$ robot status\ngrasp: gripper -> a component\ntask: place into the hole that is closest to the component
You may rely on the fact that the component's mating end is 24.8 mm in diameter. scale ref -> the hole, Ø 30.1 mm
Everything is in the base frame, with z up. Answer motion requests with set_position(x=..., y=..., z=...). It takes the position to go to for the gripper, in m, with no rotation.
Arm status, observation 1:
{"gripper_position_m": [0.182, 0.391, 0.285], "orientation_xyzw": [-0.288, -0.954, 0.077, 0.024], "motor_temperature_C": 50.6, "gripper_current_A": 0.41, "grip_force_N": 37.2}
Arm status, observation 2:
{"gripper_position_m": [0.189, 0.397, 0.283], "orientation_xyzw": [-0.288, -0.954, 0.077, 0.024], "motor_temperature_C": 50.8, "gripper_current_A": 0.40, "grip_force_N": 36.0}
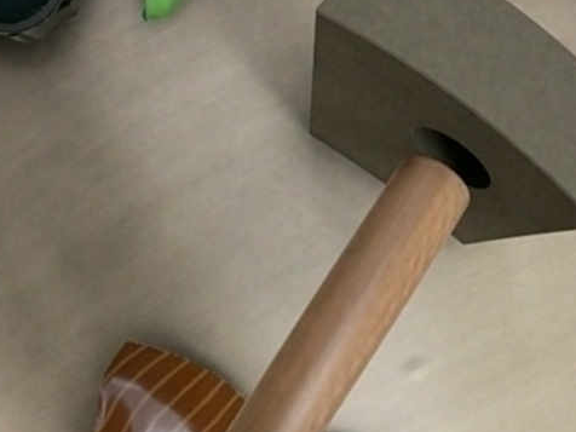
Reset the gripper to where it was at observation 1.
set_position(x=0.182, y=0.391, z=0.285)

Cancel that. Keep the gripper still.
set_position(x=0.189, y=0.397, z=0.283)
